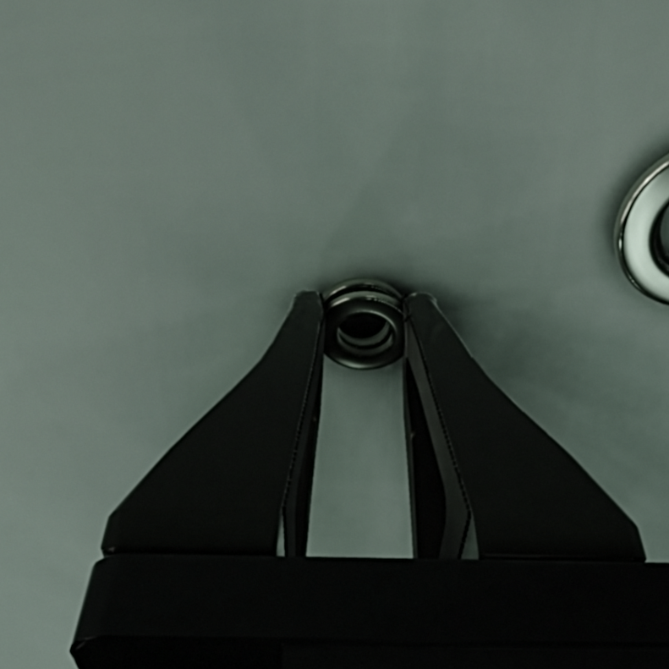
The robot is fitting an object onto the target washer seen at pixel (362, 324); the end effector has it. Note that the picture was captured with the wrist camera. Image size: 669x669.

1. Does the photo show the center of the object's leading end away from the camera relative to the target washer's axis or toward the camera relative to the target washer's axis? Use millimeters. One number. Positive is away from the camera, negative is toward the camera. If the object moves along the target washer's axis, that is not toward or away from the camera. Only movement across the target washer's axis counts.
-1.9
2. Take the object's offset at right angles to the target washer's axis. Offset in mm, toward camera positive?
1.9 mm
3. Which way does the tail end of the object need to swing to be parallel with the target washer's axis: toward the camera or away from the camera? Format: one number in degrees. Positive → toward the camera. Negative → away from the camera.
+7
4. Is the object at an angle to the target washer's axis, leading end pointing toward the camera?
Yes
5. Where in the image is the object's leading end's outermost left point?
(315, 329)
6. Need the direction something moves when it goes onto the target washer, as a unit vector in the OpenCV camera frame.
[-0.02, -0.55, 0.84]
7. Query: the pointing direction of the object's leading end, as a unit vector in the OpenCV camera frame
[-0.01, -0.64, 0.77]
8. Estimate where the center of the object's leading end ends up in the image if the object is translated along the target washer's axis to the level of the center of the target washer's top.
(364, 316)
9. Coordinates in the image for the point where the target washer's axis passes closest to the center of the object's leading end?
(362, 336)
